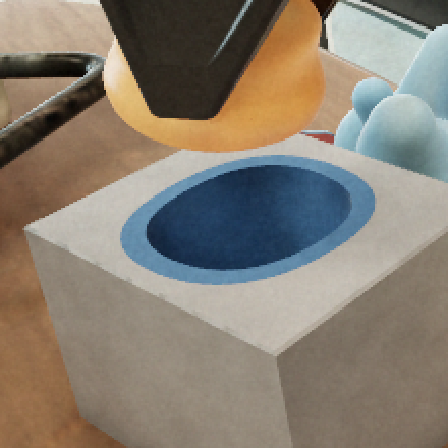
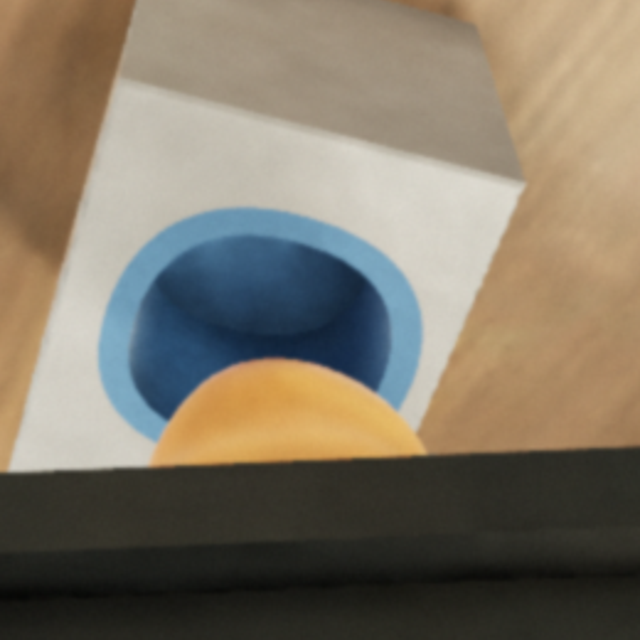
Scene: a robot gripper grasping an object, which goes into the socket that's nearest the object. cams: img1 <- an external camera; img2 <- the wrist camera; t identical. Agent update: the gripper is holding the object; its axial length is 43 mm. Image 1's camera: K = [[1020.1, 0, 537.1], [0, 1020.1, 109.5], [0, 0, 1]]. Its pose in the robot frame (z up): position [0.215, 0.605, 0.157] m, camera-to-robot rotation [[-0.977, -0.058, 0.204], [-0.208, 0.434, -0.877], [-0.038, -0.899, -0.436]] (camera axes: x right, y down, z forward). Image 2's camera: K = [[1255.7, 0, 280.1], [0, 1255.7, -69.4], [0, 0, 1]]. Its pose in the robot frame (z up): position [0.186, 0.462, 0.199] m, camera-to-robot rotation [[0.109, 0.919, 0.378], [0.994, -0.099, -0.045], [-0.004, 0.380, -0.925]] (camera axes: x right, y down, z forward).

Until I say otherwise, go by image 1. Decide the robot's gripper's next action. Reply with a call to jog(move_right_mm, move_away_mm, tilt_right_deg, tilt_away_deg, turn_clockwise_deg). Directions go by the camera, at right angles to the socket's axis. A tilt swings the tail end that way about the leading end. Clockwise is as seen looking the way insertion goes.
jog(2.1, 3.2, -10, 8, 0)
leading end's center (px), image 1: (218, 101)
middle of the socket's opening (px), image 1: (251, 213)
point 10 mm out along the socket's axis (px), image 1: (243, 170)
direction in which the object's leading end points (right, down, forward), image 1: [-0.18, 0.85, 0.50]
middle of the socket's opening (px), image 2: (259, 347)
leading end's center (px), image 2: (285, 489)
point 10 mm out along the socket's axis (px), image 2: (258, 395)
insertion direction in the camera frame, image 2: [0.00, -0.38, 0.92]
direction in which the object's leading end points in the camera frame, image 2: [0.00, -0.16, 0.99]
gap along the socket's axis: 27.0 mm
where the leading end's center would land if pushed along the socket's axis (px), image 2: (285, 345)
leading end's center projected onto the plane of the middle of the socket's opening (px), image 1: (241, 223)
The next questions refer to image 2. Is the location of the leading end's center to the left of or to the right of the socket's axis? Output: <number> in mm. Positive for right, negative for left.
3.8
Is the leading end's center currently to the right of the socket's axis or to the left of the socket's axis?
right
